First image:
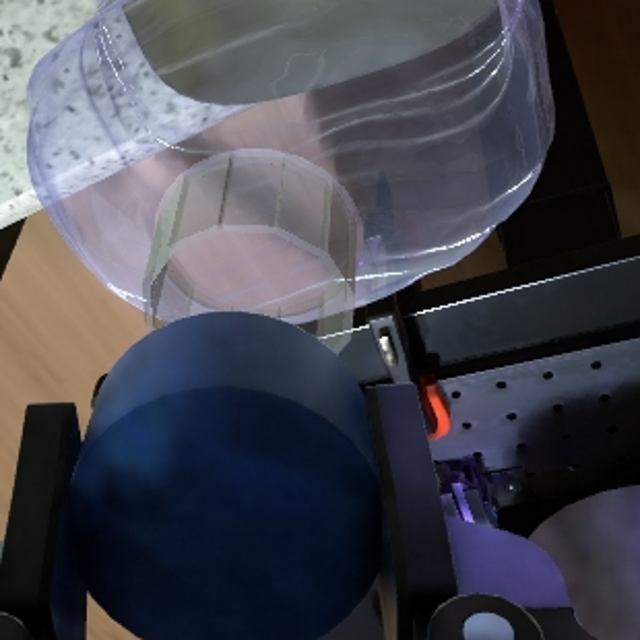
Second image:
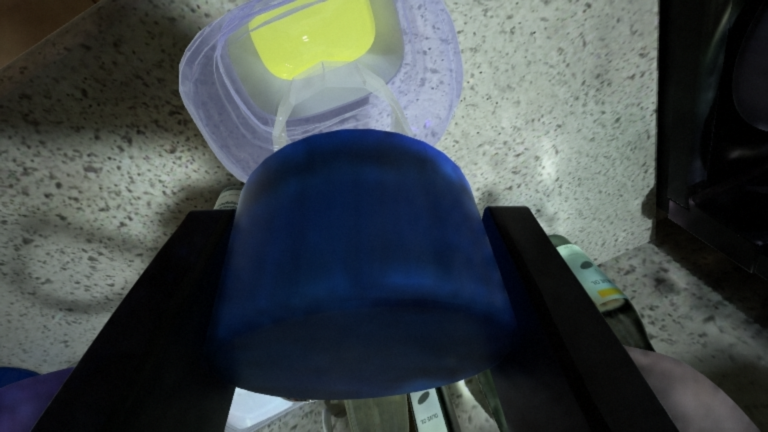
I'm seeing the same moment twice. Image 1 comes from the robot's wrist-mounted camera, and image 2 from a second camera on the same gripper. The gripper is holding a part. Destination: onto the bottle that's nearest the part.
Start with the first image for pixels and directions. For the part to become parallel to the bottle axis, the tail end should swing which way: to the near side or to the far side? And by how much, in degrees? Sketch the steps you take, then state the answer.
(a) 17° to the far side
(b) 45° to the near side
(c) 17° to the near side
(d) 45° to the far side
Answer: If it were straight, the part would be seen about 46° from end-on
It's seen about 29° from end-on
Its tail end leans 46 - 29 = 17° to the near side, so its leading end points to the far side
Final answer: a
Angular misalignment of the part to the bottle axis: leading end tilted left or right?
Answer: left
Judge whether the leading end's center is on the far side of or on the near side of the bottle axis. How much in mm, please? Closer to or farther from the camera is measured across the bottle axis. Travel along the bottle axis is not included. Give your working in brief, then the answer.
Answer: The first image: leading end at [230, 436], bottle at [246, 311]
The second image: leading end at [358, 217], bottle at [345, 153]
Let g be the gap along the axis, d the offset away from the first image's camera, and s the offset to the right in the first image
s ≈ 0.1 mm
In the first image it looks 18.9 mm out along the axis: 0.63 g + 0.77 d = 18.9
In the second image it looks 12.1 mm out along the axis: 0.42 g - 0.87 d - 0.26 s = 12.1
Solving: g = 29.6 mm, d = 0.3 mm
Final answer: 0.3 mm to the far side
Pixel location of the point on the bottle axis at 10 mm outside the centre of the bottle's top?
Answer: [241, 349]
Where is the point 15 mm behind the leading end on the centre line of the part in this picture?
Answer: [227, 489]
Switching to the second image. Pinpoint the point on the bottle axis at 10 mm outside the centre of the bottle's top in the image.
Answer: [349, 170]
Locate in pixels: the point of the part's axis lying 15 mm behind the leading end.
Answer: [362, 291]
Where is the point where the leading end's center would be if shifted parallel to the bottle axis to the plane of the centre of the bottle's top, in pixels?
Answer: [345, 152]
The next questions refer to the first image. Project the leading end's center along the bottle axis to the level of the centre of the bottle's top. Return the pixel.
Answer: [247, 312]
